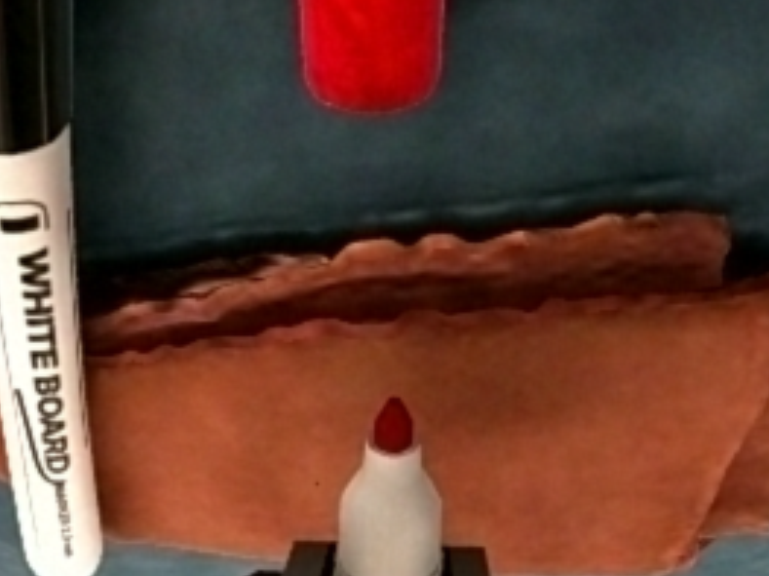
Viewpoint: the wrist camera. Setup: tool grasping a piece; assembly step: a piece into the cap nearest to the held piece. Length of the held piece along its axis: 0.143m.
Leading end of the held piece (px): (394, 400)
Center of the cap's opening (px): (372, 75)
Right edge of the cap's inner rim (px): (431, 76)
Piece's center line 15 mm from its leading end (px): (391, 493)
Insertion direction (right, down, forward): [0.01, -0.61, -0.79]
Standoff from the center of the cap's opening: 29 mm
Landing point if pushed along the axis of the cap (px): (398, 208)
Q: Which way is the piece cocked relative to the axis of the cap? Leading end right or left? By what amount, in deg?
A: 1° right
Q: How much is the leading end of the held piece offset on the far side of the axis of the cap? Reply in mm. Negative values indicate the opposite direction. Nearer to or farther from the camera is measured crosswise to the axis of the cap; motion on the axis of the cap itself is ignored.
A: -23
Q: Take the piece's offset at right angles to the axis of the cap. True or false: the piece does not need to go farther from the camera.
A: False
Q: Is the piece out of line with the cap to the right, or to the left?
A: right
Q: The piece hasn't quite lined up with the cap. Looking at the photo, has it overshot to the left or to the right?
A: It has overshot to the right.
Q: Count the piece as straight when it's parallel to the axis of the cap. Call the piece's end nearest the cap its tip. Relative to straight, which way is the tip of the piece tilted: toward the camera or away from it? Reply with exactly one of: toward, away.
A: away
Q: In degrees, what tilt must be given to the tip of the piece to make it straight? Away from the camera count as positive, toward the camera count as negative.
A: -11°
